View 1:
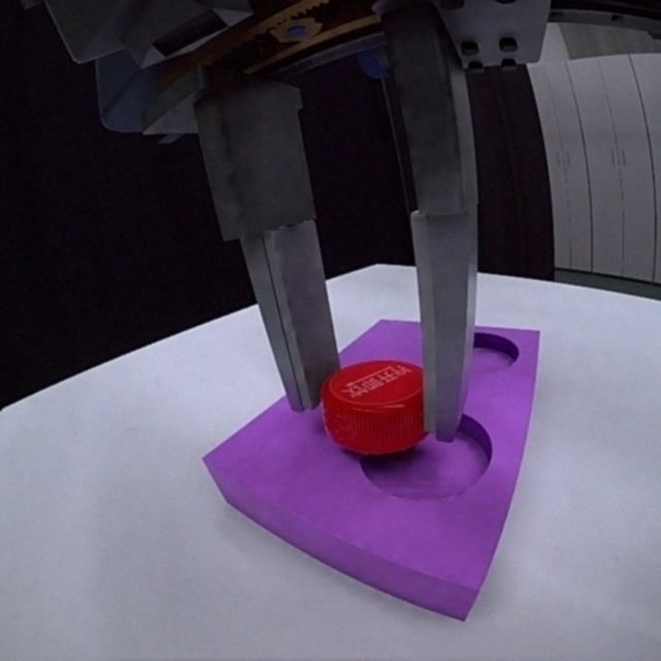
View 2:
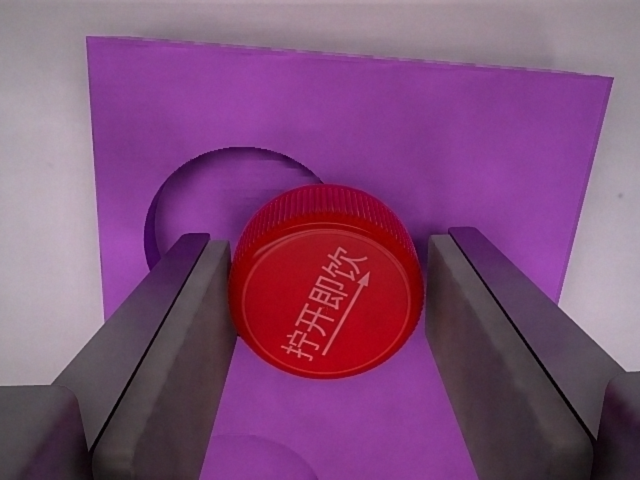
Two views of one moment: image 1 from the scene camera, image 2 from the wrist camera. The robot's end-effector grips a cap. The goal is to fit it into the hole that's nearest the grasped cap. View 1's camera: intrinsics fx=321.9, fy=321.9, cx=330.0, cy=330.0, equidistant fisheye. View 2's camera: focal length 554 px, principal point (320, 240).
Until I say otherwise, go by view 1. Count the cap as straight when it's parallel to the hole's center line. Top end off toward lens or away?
away
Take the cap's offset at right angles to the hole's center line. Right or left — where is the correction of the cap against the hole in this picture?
Right
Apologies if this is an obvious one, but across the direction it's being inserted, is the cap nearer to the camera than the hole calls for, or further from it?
further
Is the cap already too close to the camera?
No
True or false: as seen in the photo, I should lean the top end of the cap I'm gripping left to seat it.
True
